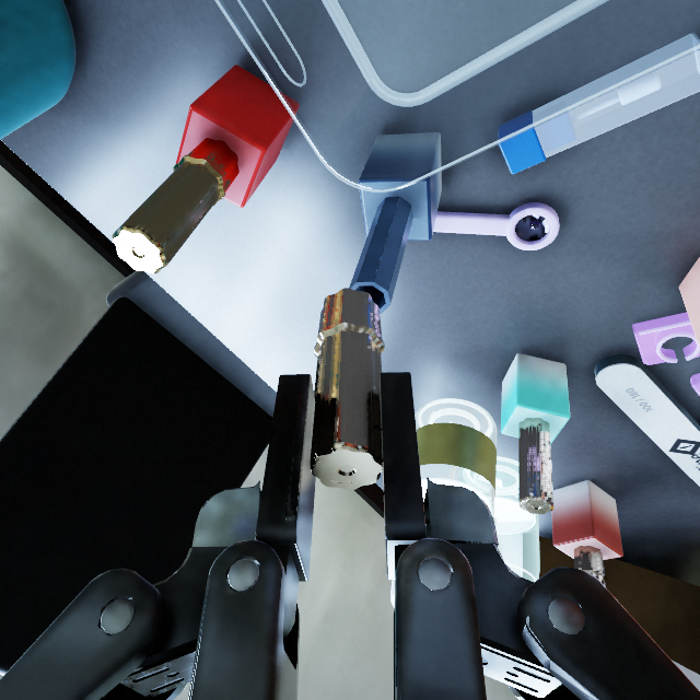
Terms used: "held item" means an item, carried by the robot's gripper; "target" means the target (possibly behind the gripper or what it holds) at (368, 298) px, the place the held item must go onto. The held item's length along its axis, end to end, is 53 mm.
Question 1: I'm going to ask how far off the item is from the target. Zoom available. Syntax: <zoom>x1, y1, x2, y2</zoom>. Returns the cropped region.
<zoom>230, 220, 500, 490</zoom>
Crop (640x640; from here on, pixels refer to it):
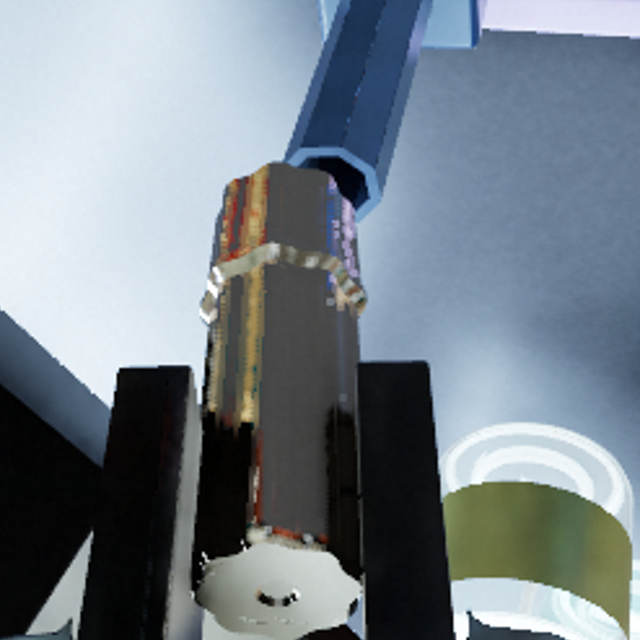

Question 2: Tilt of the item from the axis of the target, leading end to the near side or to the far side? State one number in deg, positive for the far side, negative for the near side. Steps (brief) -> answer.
If it were straight, the item would be seen about 44° from end-on
It's seen about 38° from end-on
Its back end leans 44 - 38 = 6° to the near side, so its leading end points to the far side
So: 6

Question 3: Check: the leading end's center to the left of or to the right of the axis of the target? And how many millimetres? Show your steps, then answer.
Leading end at x=284, y=218, target at x=329, y=186
Gap along the axis ≈ 9.7 mm
Pushed straight on, it lands at x=301, y=167
Its miss has a component of 32.5 px left
Scale that way ≈ 7.92 px/mm
Offset = 32.5 / 7.92 = 4.1 mm
So: left, 4.1 mm
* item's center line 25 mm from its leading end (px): x=281, y=365
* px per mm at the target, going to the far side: 5.9
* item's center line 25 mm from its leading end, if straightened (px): x=232, y=372
